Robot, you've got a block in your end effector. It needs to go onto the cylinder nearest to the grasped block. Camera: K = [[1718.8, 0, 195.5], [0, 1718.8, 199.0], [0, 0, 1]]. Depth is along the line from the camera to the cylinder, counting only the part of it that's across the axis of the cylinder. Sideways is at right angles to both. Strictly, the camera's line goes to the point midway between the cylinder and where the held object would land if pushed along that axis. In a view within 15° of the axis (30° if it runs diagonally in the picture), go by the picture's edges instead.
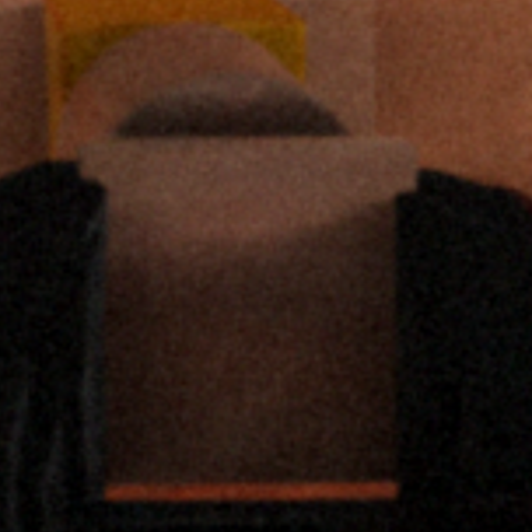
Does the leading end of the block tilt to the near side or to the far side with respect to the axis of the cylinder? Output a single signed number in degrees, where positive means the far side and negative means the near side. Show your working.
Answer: Leading end at (246, 293)
10 mm back along its center line: (248, 309)
If it were straight, that would be at (265, 328)
The difference has a component of 24.5 px to the near side
At about 10.39 px/mm, that's 24.5 / 10.39 = 2.4 mm
Its tail end leans asin(2.4 / 10) = 14° that way, so its leading end points to the far side
So: 14
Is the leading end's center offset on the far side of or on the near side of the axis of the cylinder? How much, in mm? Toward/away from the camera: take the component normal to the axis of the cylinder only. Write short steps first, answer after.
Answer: Leading end at (246, 293), cylinder at (227, 222)
Gap along the axis ≈ 5.5 mm
Pushed straight on, it lands at (236, 274)
Its miss has a component of 49.8 px to the far side
Scale that way ≈ 9.64 px/mm
Offset = 49.8 / 9.64 = 5.2 mm
So: Far side, 5.2 mm
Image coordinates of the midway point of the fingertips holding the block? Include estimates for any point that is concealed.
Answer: (247, 284)
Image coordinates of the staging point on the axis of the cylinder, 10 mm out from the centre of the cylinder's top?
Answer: (245, 253)
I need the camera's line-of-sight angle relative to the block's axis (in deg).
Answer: 8°
